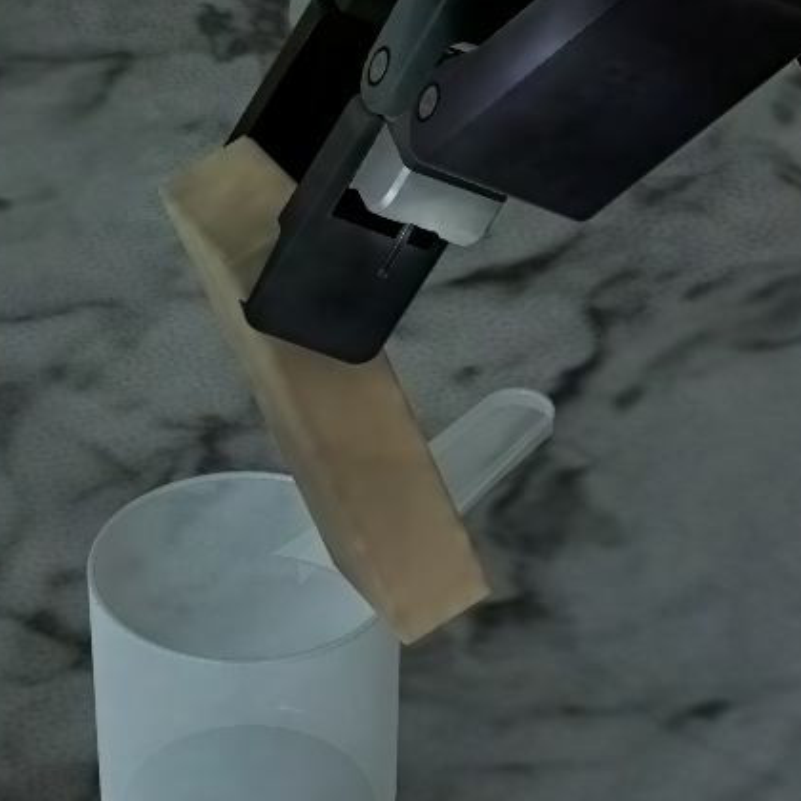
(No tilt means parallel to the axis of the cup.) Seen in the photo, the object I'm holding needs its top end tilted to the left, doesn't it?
No

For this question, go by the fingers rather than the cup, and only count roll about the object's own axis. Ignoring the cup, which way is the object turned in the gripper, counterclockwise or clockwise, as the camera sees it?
It's turned counterclockwise in the gripper.

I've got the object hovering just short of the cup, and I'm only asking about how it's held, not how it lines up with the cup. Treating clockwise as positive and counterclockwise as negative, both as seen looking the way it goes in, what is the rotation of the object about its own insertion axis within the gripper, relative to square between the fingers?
-14°

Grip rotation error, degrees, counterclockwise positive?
+14°

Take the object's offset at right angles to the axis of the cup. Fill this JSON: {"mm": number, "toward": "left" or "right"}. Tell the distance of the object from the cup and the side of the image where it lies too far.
{"mm": 25.0, "toward": "right"}

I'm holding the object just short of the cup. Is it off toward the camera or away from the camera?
It's off toward the camera.

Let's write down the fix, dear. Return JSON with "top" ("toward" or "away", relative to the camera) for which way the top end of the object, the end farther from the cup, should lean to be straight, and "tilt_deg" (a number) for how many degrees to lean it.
{"top": "away", "tilt_deg": 4}
